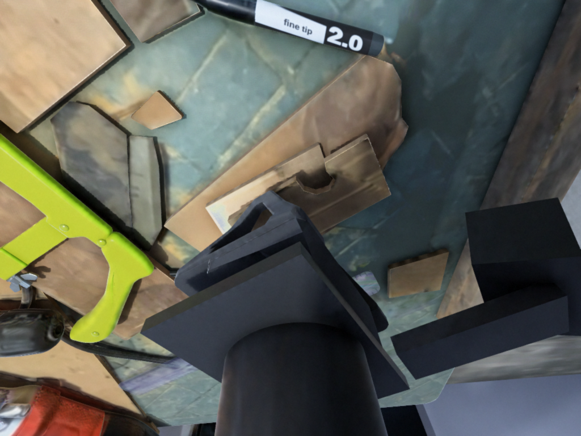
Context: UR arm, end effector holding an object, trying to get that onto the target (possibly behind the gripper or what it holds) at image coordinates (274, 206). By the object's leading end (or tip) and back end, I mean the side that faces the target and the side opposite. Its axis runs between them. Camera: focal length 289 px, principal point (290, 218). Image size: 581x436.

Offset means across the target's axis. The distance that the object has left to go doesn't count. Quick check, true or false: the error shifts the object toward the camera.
True
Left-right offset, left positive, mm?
-24 mm
